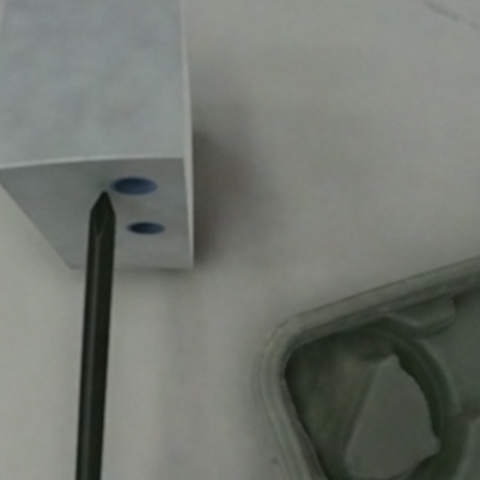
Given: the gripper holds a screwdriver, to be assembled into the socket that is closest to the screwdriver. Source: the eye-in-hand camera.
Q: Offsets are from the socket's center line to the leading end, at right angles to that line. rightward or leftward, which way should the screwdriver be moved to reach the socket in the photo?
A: rightward
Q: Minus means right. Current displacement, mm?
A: 4.4 mm
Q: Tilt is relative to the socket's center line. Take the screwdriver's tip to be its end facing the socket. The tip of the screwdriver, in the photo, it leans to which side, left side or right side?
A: right
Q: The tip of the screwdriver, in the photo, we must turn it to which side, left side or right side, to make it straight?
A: left
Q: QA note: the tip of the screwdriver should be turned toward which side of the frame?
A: Left
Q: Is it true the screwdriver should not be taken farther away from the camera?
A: Yes
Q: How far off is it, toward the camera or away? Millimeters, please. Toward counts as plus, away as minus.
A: -2.1 mm
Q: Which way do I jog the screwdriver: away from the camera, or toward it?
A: toward
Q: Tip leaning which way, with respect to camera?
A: Toward the camera.
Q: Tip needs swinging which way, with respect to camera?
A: Away from the camera.
